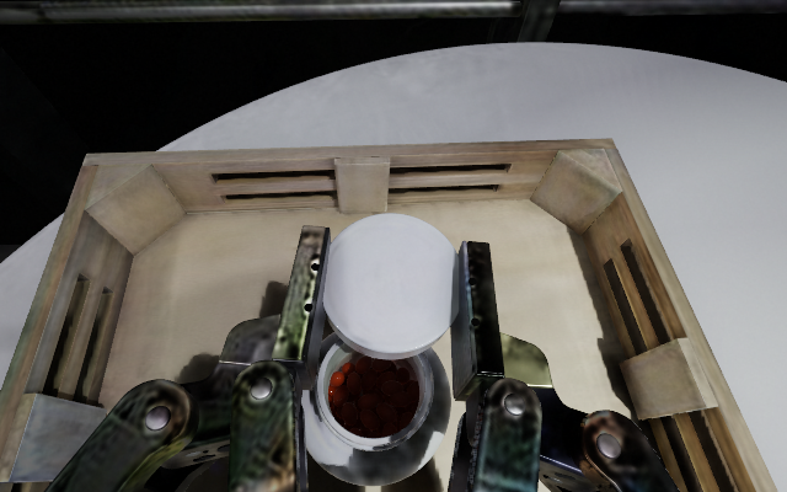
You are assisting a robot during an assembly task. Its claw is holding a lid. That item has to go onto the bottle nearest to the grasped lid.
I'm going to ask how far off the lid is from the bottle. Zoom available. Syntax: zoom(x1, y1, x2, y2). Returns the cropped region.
zoom(180, 72, 600, 492)
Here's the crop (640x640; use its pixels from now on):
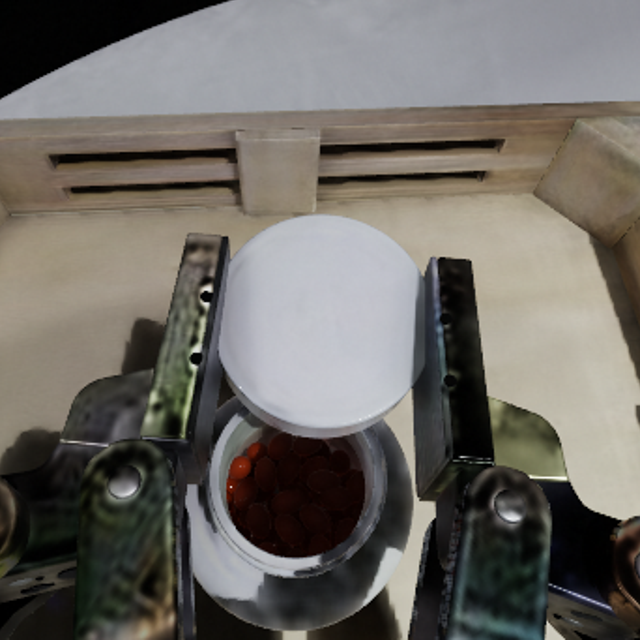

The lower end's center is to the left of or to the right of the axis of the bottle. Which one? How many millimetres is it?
1.7 mm right

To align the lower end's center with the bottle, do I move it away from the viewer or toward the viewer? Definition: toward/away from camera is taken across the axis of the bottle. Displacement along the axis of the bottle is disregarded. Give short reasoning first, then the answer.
Lower end at (320, 332), bottle at (297, 469)
Gap along the axis ≈ 16.2 mm
Pushed straight on, it lands at (317, 361)
Its miss has a component of 110.0 px away from the viewer
Scale that way ≈ 4.78 px/mm
Offset = 110.0 / 4.78 = 23.0 mm
So: Toward

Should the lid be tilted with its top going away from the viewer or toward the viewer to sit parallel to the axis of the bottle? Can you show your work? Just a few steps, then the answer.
If it were straight, the lid would be seen about 23° from end-on
It's seen about 17° from end-on
Its top leans 23 - 17 = 6° toward the viewer, so its lower end points away from the viewer
So: Away

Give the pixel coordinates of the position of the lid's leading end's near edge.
(309, 437)

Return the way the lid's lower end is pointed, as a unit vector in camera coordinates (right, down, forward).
[-0.07, 0.39, 0.92]

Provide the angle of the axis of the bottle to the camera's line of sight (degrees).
11

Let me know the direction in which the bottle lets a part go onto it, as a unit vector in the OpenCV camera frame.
[-0.05, 0.48, 0.87]

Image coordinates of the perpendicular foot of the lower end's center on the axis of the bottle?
(298, 452)
